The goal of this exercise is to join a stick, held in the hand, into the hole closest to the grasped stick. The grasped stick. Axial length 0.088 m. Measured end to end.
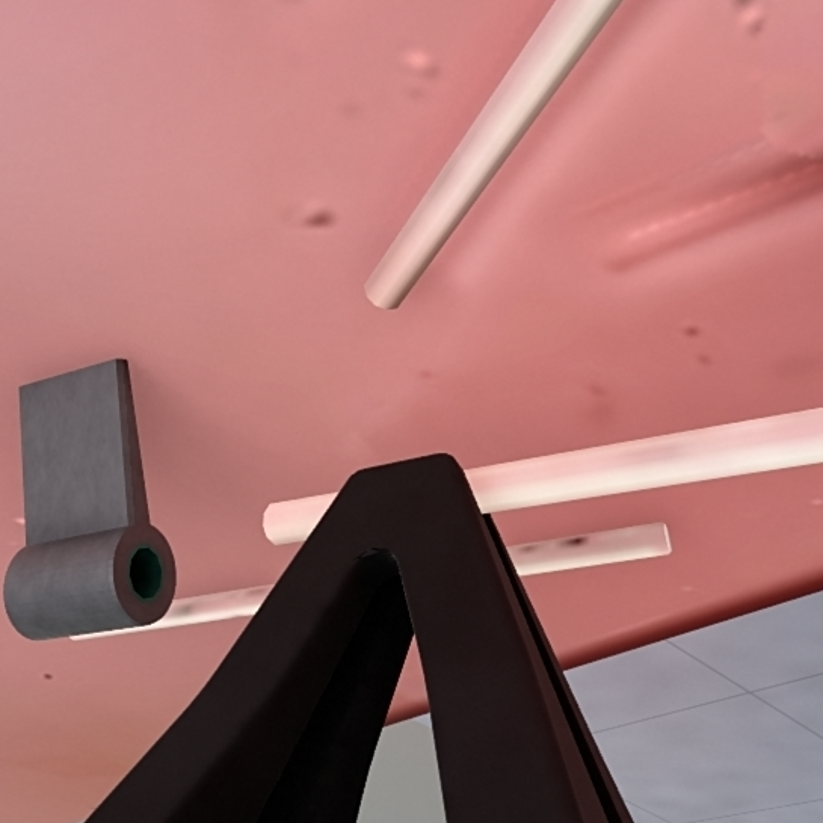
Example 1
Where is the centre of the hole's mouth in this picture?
(146, 572)

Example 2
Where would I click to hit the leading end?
(273, 524)

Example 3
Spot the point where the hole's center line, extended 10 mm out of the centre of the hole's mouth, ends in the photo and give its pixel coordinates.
(200, 563)

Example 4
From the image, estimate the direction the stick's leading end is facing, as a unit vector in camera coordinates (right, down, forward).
[-0.87, 0.23, 0.43]

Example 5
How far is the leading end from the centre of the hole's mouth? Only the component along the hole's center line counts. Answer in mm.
24 mm

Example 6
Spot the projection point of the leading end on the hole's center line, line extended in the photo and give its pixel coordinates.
(285, 549)

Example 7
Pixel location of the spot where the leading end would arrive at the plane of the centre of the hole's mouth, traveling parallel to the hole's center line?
(133, 550)

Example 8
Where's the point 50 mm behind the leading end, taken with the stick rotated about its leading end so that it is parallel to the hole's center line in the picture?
(639, 457)

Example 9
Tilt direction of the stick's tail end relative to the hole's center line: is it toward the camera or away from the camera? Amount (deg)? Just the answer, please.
toward, 2°

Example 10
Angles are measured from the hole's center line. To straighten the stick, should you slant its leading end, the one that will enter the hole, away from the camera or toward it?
toward

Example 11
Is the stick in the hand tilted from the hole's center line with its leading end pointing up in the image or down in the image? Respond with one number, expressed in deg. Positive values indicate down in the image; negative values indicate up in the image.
-1

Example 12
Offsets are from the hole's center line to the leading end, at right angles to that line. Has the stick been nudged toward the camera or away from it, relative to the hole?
Toward it

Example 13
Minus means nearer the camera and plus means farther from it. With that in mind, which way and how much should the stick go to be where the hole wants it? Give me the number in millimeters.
+2 mm
